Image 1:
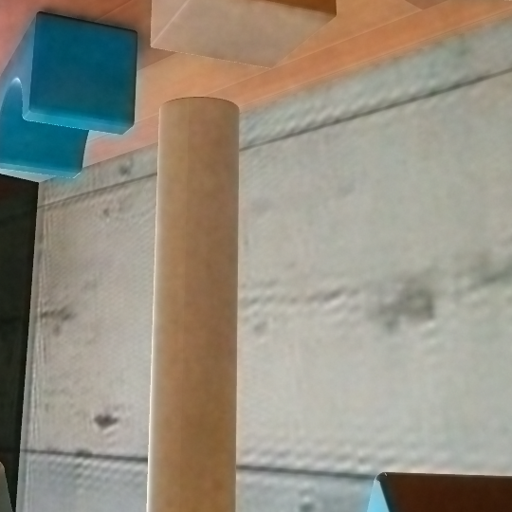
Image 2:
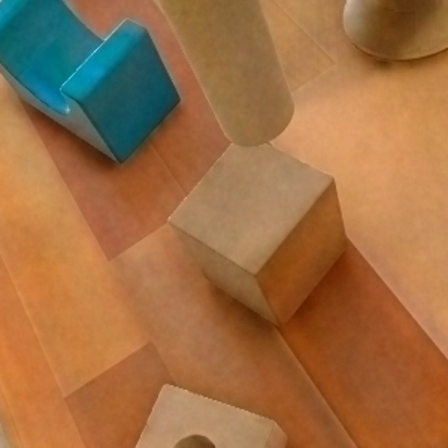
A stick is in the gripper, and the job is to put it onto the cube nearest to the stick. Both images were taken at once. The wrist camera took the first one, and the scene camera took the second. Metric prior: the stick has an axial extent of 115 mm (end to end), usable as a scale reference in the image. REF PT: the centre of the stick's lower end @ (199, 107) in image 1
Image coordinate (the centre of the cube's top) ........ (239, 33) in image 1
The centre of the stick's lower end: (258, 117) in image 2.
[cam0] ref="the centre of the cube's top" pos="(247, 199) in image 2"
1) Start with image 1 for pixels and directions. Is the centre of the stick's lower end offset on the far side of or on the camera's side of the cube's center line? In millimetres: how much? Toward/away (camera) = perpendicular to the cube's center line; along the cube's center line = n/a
camera's side, 5 mm

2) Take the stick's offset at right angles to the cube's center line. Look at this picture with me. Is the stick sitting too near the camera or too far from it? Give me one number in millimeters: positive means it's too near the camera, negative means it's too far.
+5 mm

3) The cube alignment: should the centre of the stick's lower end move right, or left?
right

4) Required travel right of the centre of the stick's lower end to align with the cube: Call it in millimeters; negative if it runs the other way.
8

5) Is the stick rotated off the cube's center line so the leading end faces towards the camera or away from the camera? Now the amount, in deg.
towards, 5°

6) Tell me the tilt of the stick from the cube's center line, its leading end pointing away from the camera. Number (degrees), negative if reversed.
-5

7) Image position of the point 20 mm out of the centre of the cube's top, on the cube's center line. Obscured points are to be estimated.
(239, 125)

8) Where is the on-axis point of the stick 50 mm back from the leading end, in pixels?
(196, 374)

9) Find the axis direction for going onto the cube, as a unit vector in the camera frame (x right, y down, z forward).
[0.02, -0.96, 0.29]

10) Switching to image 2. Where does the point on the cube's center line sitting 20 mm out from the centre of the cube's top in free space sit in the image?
(222, 141)

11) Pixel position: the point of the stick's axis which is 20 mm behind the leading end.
(223, 38)

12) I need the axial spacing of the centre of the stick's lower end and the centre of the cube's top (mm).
18 mm

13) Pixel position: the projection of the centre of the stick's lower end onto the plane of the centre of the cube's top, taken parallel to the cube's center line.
(277, 172)

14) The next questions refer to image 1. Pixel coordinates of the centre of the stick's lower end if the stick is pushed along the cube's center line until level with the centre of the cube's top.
(200, 21)

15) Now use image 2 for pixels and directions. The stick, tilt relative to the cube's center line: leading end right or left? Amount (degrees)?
right, 4°

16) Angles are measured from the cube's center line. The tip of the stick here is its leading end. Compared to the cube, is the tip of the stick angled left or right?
Right.
